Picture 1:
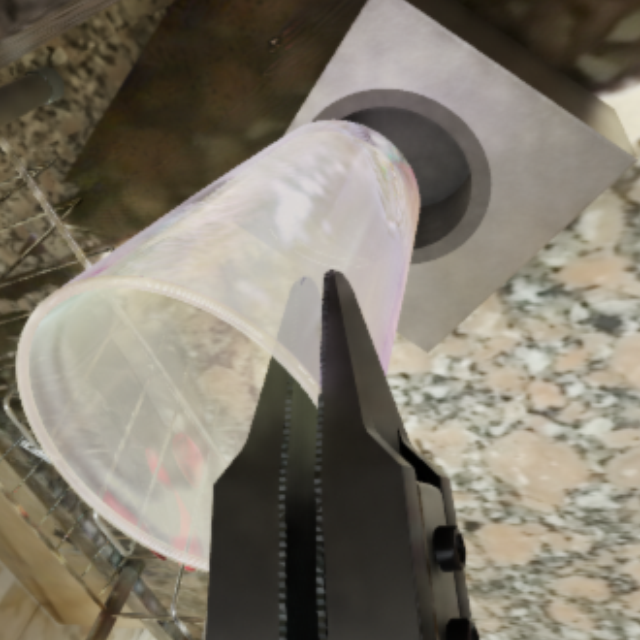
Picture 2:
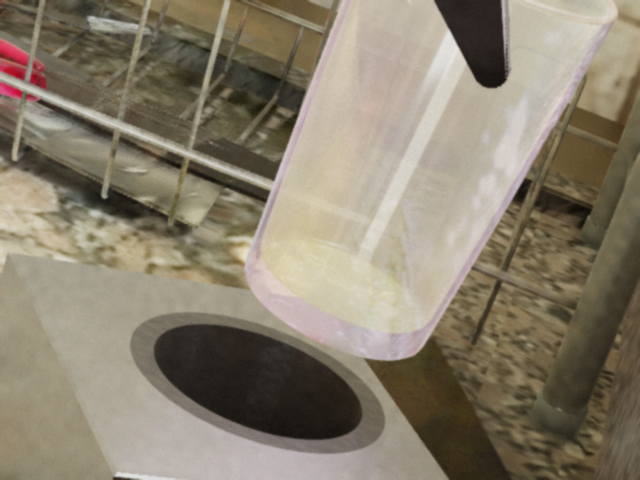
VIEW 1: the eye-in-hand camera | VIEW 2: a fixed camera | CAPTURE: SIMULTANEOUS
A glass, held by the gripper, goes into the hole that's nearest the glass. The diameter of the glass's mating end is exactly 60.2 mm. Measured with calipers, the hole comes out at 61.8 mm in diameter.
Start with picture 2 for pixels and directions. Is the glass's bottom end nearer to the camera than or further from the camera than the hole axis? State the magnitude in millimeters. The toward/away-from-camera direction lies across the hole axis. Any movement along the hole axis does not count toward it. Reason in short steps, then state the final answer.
Picture 2: leading end at (331, 308), hole at (258, 379)
Picture 1: leading end at (341, 194), hole at (388, 182)
Let g be the gap along the axis, d the offset away from picture 2's camera, and s the offset to the right in picture 2
s ≈ 12.2 mm
In picture 2 it looks 25.8 mm out along the axis: 0.91 g + 0.42 d = 25.8
In picture 1 it looks -13.9 mm across the axis (right is positive): -0.7 d - 0.72 s = -13.9
Solving: g = 25.0 mm, d = 7.3 mm
So: further, 7.3 mm
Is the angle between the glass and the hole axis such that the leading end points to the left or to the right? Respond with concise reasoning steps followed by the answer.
Leading end at (331, 308)
50 mm back along its center line: (405, 155)
If it were straight, that would be at (392, 150)
The difference has a component of 14.0 px to the right
At about 3.67 px/mm, that's 14.0 / 3.67 = 3.8 mm
Its rear end leans asin(3.8 / 50) = 4° that way, so its leading end points to the left
So: left
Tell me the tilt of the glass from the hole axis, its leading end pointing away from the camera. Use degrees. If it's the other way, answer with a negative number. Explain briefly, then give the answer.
If it were straight, the glass would be seen about 68° from end-on
It's seen about 68° from end-on
Its rear end leans 68 - 68 = 0°
So: 0
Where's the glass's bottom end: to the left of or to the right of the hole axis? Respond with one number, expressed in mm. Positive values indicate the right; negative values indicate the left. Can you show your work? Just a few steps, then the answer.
Leading end at (331, 308), hole at (258, 379)
Gap along the axis ≈ 25.1 mm
Pushed straight in, it lands at (302, 384)
Its miss has a component of 42.9 px to the right
Scale that way ≈ 3.53 px/mm
Offset = 42.9 / 3.53 = 12.2 mm
So: 12.2
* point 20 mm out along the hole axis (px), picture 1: (378, 208)
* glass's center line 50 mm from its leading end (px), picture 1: (290, 268)
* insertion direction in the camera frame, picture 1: [0.28, -0.44, 0.85]
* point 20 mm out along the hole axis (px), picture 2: (281, 318)
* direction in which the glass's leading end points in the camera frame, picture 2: [-0.40, 0.85, 0.36]
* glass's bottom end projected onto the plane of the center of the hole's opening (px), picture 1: (356, 163)
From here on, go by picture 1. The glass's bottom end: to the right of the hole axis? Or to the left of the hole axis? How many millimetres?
left, 14.1 mm
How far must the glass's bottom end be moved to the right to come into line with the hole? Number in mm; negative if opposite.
14.1
